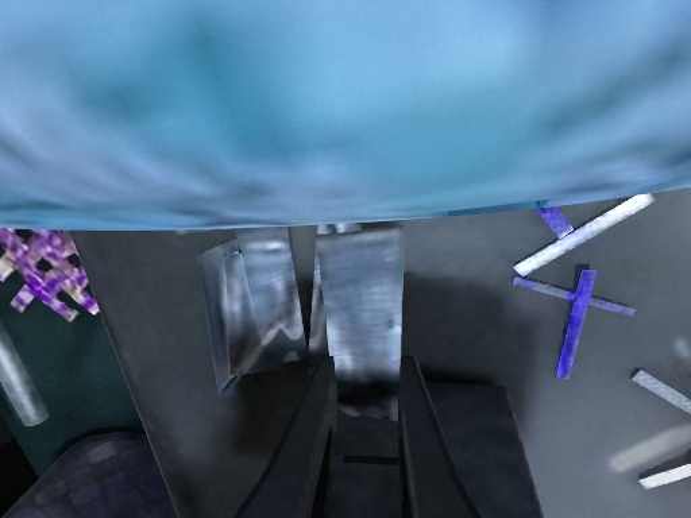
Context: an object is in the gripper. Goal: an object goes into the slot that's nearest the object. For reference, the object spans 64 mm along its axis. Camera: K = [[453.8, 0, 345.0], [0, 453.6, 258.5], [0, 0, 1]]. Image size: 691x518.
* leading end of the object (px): (367, 418)
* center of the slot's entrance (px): (374, 460)
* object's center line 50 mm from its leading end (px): (361, 283)
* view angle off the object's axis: 29 degrees
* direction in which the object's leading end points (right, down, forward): [0.06, 0.75, 0.66]

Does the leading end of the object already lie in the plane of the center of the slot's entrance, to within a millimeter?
no
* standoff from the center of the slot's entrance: 17.7 mm
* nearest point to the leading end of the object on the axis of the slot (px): (373, 412)

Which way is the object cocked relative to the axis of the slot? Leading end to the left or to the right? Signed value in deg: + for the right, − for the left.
1

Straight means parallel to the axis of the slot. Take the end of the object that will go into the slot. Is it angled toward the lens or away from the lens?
Away from the lens

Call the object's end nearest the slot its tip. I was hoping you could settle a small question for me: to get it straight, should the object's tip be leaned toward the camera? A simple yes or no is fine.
Yes

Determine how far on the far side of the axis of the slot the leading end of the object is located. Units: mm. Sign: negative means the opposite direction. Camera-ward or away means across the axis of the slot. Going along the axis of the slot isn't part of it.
-1.9
